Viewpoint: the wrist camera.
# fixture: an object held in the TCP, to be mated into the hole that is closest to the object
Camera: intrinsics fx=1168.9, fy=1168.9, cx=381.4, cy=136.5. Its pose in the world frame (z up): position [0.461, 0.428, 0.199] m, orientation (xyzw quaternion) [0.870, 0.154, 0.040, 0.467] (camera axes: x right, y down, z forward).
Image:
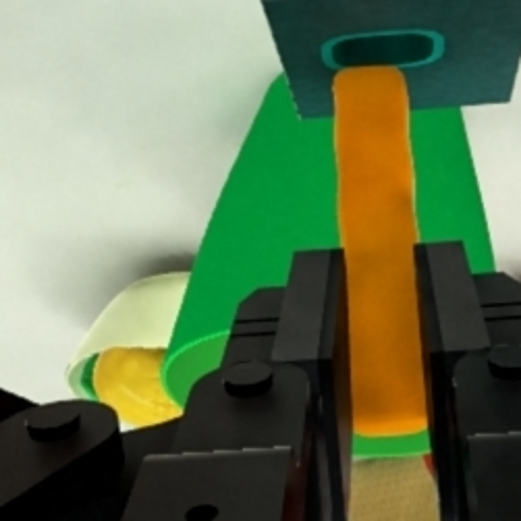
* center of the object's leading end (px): (368, 77)
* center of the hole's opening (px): (382, 51)
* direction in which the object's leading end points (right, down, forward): [-0.06, -0.88, 0.48]
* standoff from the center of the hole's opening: 2.5 mm
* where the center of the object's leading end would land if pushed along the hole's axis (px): (367, 63)
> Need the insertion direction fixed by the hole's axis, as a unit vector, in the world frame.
[-0.23, 0.25, -0.94]
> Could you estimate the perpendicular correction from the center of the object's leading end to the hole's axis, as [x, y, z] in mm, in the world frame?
[0.9, 5.2, 1.2]
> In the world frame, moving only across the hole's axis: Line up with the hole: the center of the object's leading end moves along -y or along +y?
+y
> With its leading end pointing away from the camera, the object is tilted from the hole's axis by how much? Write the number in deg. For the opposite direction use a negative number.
12.6
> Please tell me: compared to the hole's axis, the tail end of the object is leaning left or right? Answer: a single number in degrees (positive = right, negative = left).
-0.7
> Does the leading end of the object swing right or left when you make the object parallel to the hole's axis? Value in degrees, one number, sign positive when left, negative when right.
0.7
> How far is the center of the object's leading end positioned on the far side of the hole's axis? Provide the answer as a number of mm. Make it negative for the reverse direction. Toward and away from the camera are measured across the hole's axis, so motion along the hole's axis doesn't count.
4.8
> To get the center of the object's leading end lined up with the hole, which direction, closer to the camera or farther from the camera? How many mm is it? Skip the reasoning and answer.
closer, 4.8 mm
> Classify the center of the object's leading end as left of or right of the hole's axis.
left
